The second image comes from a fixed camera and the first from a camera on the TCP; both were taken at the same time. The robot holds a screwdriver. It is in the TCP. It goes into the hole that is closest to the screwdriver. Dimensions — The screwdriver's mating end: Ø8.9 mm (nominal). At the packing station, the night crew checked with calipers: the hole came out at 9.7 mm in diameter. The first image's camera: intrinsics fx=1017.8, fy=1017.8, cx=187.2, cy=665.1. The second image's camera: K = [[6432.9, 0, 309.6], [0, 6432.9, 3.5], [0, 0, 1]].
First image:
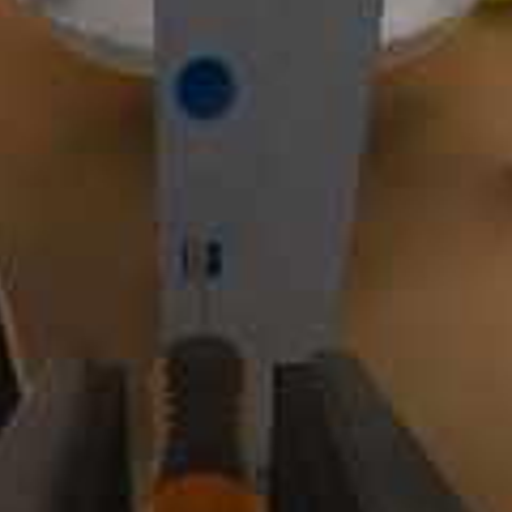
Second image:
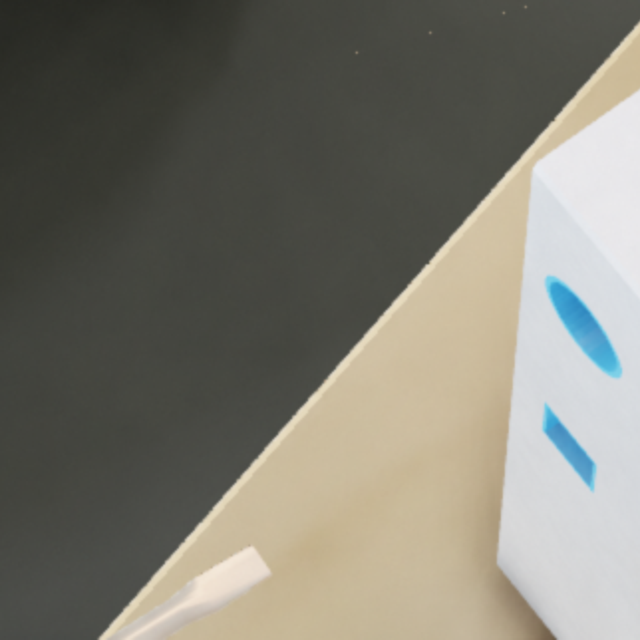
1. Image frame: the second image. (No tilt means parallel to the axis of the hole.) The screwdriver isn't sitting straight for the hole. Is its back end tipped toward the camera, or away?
Toward
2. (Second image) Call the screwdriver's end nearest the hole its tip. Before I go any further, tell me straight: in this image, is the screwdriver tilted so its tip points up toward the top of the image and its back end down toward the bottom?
No
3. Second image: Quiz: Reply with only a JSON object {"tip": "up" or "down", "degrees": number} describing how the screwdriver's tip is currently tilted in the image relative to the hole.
{"tip": "down", "degrees": 3}
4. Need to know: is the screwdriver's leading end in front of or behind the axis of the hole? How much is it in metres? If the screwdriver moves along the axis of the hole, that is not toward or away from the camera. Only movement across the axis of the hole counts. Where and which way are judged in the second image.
0.0085 m behind
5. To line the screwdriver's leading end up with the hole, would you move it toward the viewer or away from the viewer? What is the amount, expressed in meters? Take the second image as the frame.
0.0085 m toward
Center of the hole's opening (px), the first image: (205, 89)
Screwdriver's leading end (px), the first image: (198, 241)
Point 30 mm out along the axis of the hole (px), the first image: (211, 177)
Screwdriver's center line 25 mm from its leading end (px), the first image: (200, 316)
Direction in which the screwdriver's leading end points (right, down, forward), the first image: [0.00, -0.71, 0.70]
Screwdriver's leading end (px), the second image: (261, 560)
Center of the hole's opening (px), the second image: (583, 327)
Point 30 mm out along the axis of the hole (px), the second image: (312, 520)
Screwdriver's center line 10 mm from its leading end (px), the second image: (169, 618)
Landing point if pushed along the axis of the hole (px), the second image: (565, 342)
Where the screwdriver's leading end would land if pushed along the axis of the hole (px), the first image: (193, 138)
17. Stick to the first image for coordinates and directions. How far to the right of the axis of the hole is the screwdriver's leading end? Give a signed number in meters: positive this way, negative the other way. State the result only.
-0.0027
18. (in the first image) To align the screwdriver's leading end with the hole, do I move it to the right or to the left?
Right
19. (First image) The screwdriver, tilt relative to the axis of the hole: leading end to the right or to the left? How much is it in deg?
1° right
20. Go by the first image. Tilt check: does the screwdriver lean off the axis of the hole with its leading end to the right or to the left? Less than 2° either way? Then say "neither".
neither
